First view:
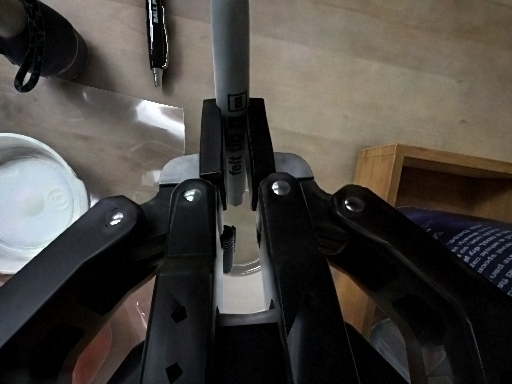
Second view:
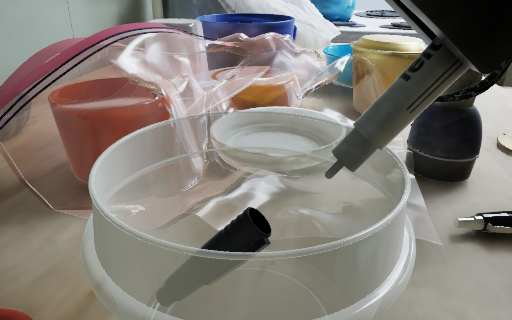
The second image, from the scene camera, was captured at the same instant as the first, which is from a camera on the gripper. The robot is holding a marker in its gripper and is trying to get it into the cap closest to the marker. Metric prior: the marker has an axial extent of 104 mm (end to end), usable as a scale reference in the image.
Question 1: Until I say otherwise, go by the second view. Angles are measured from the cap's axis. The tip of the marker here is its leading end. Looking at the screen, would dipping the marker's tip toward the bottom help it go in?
No

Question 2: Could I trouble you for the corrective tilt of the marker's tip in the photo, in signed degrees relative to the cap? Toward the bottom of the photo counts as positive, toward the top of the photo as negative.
-6°

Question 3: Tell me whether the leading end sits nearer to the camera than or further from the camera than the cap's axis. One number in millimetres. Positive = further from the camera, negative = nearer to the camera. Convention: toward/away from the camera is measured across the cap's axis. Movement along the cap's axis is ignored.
-7.4
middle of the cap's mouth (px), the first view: [224, 232]
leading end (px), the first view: [235, 205]
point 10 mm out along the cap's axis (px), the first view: [223, 223]
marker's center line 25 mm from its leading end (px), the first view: [235, 177]
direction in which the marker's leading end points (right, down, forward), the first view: [-0.04, 0.58, 0.81]
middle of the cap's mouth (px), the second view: [259, 220]
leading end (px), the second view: [325, 177]
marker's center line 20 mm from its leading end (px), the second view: [375, 129]
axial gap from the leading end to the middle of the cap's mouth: 28.4 mm
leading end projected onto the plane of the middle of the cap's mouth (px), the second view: [257, 232]
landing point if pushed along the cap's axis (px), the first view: [236, 234]

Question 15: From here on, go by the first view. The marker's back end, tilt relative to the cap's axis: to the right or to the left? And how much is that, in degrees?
1° left
